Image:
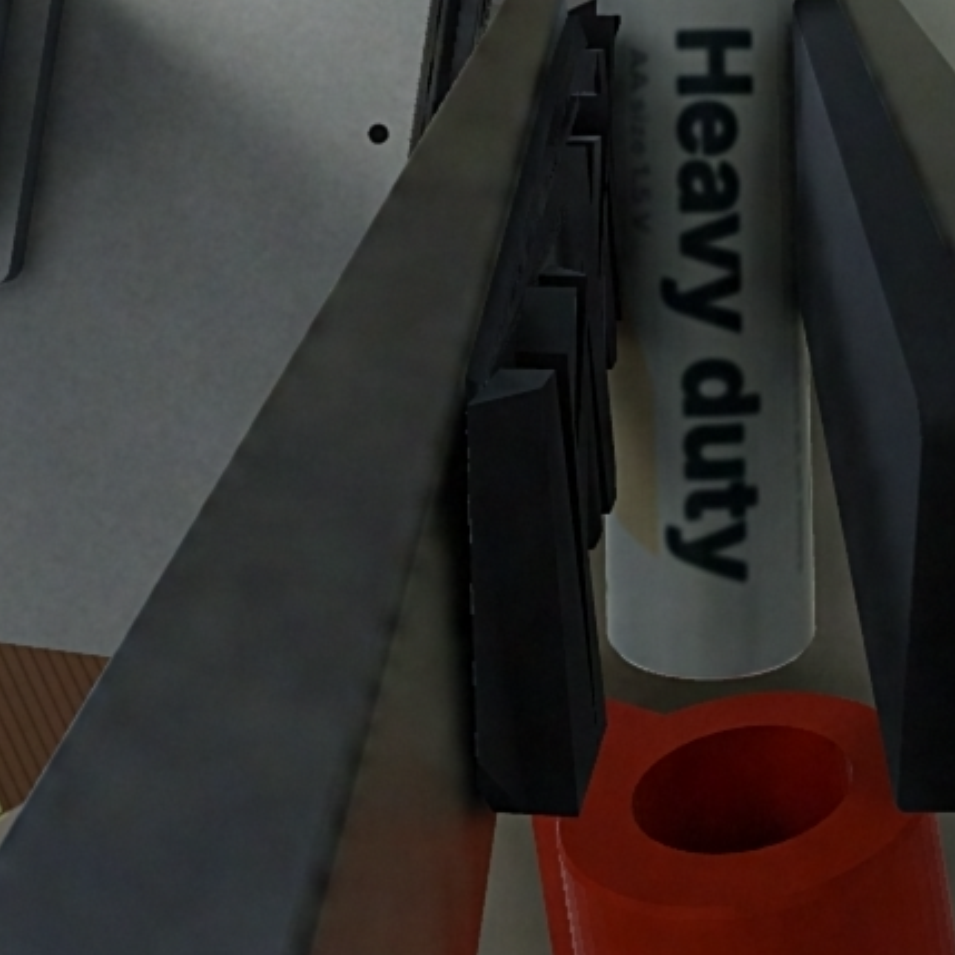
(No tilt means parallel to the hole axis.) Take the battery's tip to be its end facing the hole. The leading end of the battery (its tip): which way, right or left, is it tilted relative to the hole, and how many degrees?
Left, 8°

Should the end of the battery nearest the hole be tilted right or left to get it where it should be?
right

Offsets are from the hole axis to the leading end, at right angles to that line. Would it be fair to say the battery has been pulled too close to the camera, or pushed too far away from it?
pulled
